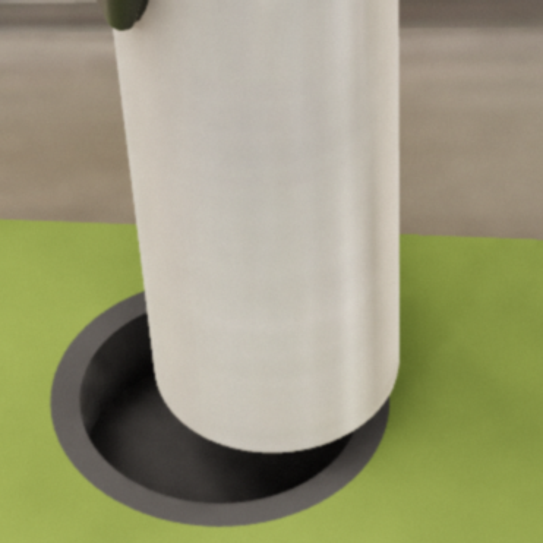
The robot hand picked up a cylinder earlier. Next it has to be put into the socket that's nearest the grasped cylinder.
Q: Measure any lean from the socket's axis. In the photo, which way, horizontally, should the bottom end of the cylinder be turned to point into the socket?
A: Left
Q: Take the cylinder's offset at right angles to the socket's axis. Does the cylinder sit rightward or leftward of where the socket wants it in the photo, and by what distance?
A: Rightward, 7 mm
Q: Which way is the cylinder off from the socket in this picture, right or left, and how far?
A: Right, 7 mm
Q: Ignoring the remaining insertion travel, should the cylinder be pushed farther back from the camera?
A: No.
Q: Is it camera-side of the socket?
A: No.
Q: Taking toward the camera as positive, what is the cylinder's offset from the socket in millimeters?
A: -2 mm
